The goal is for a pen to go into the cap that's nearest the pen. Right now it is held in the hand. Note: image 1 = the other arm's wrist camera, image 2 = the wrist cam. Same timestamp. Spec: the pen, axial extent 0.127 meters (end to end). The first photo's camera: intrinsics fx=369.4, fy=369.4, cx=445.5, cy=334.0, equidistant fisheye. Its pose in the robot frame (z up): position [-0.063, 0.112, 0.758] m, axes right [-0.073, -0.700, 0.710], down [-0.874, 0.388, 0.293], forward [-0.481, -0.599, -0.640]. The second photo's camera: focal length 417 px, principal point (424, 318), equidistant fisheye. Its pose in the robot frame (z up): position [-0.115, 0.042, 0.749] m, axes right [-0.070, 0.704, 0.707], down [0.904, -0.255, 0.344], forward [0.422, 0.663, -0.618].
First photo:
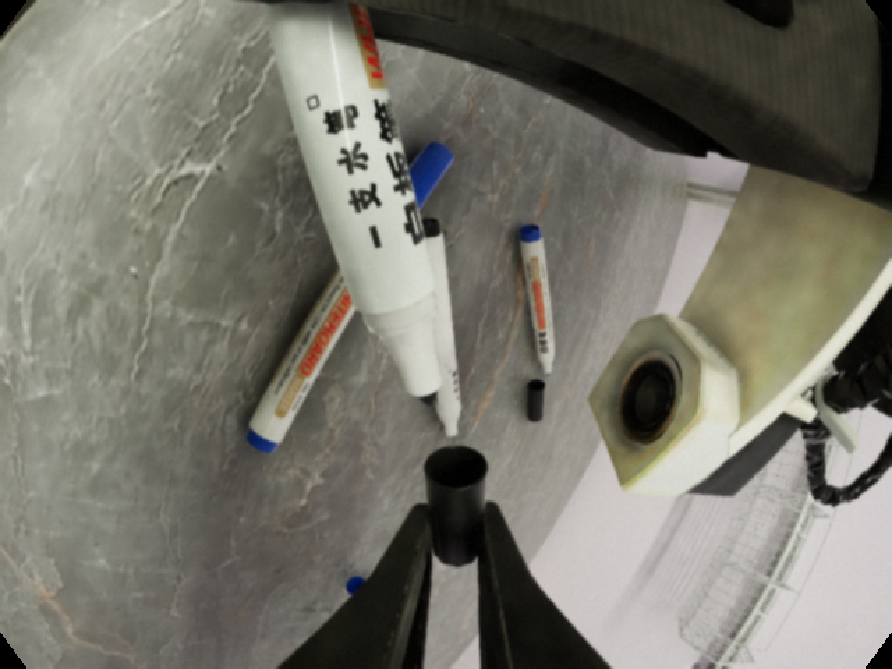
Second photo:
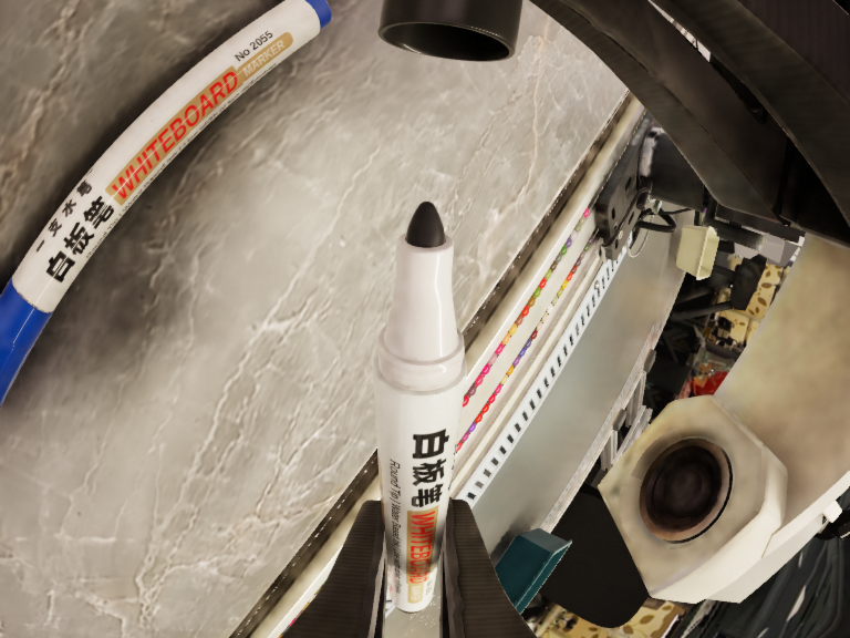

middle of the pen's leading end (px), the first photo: (431, 404)
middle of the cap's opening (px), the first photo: (456, 465)
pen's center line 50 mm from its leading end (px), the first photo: (346, 128)
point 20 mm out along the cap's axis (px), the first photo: (454, 390)
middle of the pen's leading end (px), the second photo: (427, 201)
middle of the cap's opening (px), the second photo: (446, 43)
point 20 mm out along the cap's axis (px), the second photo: (417, 228)
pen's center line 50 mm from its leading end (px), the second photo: (415, 469)
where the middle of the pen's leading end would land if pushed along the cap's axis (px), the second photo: (450, 54)
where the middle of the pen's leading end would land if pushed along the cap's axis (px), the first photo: (435, 468)
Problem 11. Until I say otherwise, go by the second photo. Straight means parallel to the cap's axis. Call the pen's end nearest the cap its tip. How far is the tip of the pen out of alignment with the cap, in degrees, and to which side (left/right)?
6 degrees, left
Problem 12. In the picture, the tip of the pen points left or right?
left
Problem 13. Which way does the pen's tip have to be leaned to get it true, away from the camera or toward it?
Away
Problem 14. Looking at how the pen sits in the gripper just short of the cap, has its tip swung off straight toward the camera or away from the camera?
Its tip has swung 11° toward the camera.
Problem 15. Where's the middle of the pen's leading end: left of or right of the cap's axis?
right
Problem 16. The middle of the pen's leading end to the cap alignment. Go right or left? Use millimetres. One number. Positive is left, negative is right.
0.6
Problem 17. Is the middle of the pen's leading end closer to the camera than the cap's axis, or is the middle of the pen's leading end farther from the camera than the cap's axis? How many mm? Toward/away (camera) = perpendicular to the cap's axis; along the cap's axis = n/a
farther, 4.6 mm
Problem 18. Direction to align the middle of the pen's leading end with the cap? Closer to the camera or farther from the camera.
closer
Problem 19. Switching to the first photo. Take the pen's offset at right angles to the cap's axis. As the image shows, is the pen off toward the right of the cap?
No
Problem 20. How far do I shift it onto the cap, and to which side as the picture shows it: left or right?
4.6 mm to the right
